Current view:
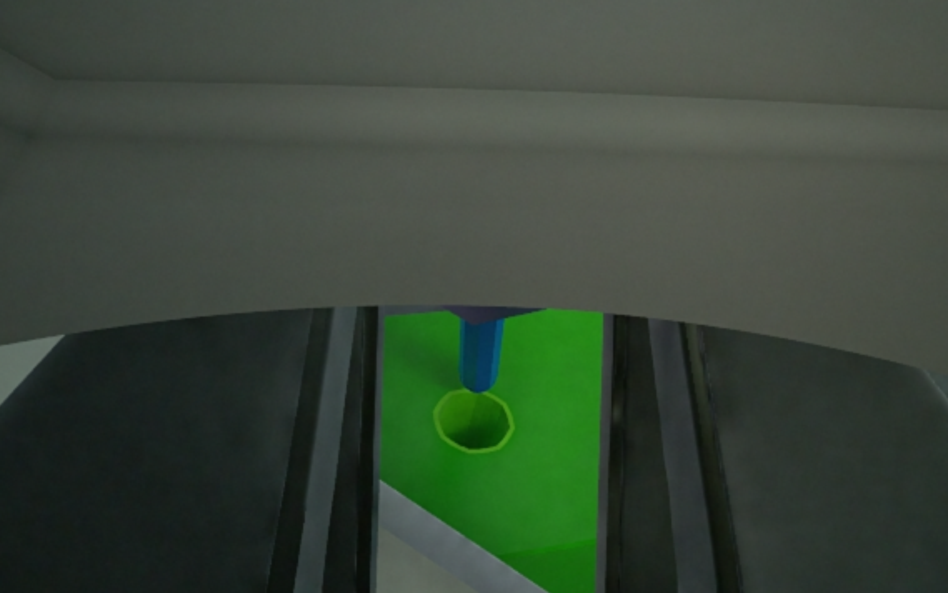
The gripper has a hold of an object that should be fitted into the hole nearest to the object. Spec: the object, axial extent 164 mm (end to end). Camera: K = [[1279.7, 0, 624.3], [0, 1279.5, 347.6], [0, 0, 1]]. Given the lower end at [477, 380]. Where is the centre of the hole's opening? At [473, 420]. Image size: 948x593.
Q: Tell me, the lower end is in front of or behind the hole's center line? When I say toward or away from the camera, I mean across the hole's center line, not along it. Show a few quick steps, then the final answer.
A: Lower end at [477, 380], hole at [473, 420]
Gap along the axis ≈ 4.0 mm
Pushed straight in, it lands at [472, 397]
Its miss has a component of 21.1 px away from the viewer
Scale that way ≈ 5.72 px/mm
Offset = 21.1 / 5.72 = 3.7 mm
Final answer: Behind
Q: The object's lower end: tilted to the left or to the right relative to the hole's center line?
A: Right
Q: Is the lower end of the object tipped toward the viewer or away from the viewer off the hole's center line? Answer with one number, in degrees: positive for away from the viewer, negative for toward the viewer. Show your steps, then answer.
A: If it were straight, the object would be seen about 40° from end-on
It's seen about 18° from end-on
Its upper end leans 40 - 18 = 22° toward the viewer, so its lower end points away from the viewer
Final answer: 22
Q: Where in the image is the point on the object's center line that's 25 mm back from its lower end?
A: [482, 315]
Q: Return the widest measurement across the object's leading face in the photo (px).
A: 34 px
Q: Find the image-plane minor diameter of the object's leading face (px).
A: 32 px
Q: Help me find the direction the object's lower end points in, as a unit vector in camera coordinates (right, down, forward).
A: [-0.13, 0.33, 0.94]
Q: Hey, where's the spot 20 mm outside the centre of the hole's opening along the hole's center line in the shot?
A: [501, 324]
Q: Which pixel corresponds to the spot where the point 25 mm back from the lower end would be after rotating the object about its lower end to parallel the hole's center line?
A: [513, 252]
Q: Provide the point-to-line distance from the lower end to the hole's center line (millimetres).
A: 3.8 mm
